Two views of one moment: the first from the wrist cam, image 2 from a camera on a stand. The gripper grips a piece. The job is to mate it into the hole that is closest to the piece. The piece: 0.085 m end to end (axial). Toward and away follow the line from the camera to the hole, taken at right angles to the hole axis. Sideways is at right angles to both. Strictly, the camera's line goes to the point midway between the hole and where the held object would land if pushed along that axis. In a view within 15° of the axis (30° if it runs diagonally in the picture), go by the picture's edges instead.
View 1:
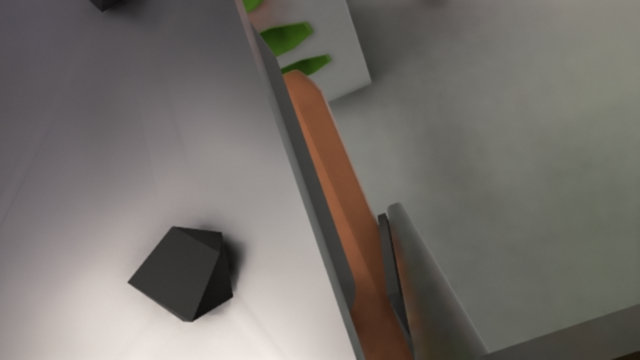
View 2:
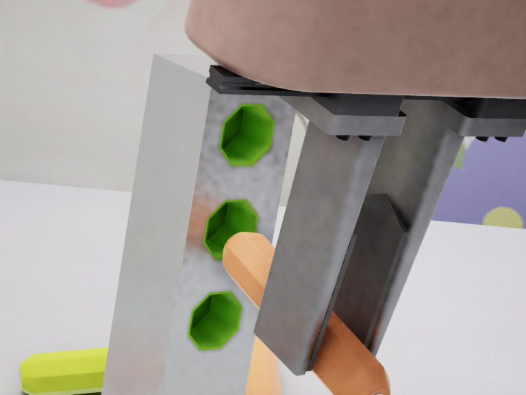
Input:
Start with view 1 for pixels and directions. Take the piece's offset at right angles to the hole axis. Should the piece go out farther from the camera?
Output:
No
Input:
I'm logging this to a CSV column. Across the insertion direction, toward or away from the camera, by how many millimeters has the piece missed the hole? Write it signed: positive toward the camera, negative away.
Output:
-3.6
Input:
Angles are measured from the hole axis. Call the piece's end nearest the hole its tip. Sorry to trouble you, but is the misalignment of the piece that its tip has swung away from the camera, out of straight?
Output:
No
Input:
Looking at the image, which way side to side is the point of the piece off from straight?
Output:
Left
